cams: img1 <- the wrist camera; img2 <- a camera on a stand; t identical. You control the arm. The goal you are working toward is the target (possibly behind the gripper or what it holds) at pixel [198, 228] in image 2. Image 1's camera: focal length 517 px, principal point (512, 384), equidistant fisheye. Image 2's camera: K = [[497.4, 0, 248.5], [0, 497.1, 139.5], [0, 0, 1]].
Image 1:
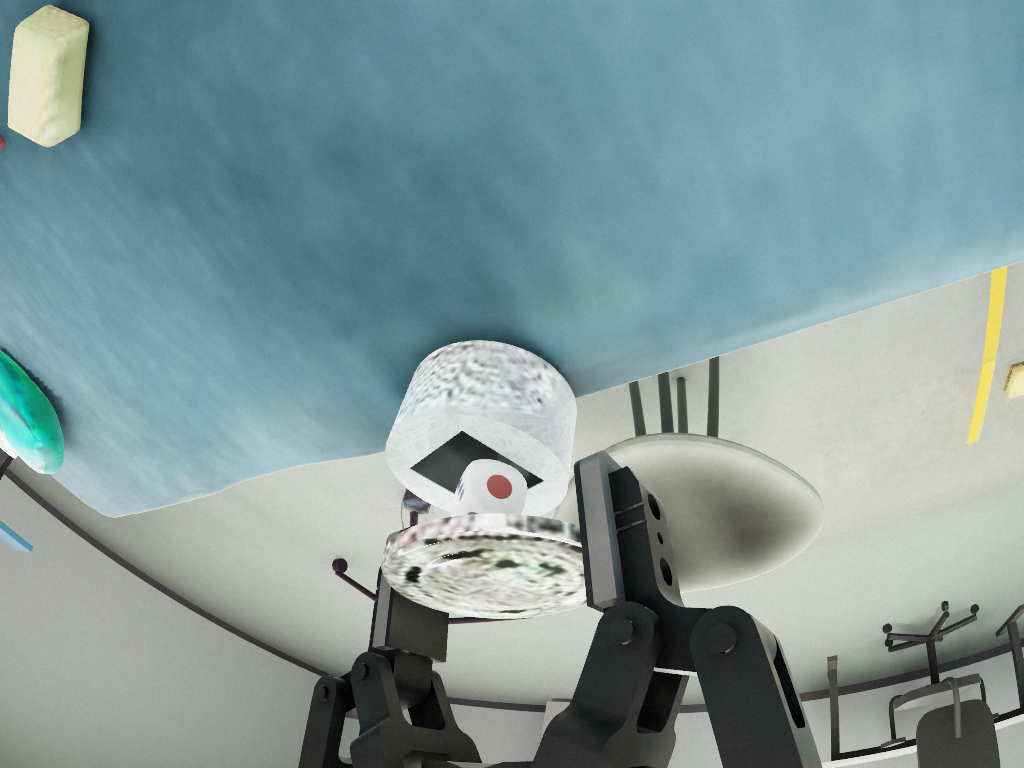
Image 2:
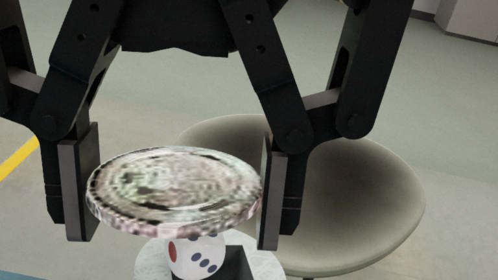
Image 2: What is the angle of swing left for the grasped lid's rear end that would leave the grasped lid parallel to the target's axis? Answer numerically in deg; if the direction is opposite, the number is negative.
-8
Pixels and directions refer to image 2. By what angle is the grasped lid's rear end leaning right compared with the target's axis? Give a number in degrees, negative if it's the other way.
-8
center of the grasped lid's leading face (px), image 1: (500, 570)
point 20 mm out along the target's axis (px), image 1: (467, 590)
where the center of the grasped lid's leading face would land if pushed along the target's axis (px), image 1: (510, 520)
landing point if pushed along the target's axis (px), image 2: (171, 223)
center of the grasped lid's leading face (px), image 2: (176, 189)
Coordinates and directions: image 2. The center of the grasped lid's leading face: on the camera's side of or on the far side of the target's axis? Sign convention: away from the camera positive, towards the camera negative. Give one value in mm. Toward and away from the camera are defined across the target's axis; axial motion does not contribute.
0.3
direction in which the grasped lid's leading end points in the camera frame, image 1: [0.00, -0.72, 0.69]
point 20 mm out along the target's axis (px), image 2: (206, 182)
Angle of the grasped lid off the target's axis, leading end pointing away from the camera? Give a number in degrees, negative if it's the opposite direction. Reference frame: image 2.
-6
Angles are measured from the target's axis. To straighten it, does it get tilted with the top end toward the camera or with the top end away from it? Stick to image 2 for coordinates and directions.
Top toward
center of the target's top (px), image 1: (482, 525)
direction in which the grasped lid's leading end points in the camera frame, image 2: [-0.06, 0.92, 0.38]
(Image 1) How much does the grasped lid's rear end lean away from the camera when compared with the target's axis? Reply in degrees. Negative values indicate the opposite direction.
-1
